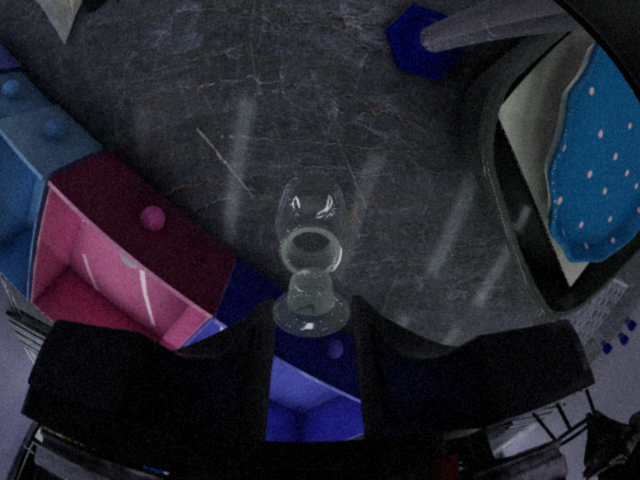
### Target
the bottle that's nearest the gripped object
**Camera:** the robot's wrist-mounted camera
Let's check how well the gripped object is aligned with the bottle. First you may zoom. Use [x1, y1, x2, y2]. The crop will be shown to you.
[240, 230, 390, 380]
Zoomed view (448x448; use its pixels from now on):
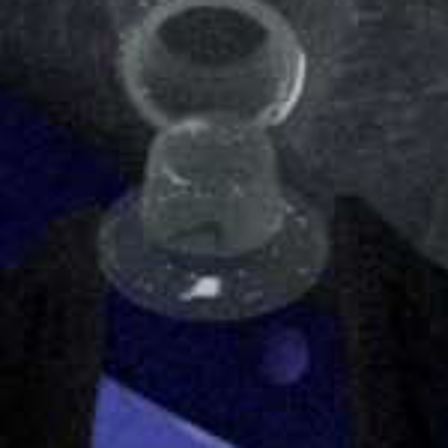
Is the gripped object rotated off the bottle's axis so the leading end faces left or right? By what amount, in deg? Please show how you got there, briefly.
Leading end at x=212, y=155
20 mm back along its center line: x=212, y=242
If it were straight, that would be at x=210, y=228
The difference has a component of 2.6 px right
At about 6.12 px/mm, that's 2.6 / 6.12 = 0.4 mm
Its tail end leans asin(0.4 / 20) = 1° that way, so its leading end points left
Answer: Left, 1 degree
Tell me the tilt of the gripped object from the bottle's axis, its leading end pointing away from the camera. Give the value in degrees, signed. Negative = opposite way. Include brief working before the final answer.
If it were straight, the gripped object would be seen about 37° from end-on
It's seen about 47° from end-on
Its tail end leans 47 - 37 = 10° away from the camera, so its leading end points toward the camera
Answer: -10
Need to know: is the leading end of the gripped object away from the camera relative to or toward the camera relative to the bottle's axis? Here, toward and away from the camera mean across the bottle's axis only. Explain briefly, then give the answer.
Leading end at x=212, y=155, bottle at x=212, y=70
Gap along the axis ≈ 4.2 mm
Pushed straight in, it lands at x=212, y=141
Its miss has a component of 71.3 px away from the camera
Scale that way ≈ 4.61 px/mm
Offset = 71.3 / 4.61 = 15.5 mm
Answer: Away
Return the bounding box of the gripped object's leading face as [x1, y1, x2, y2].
[149, 110, 273, 195]
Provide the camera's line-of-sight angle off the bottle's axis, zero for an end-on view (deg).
32 degrees
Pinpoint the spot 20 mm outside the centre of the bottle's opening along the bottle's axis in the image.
x=210, y=137
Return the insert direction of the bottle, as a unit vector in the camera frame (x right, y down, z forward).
[-0.01, -0.48, 0.87]
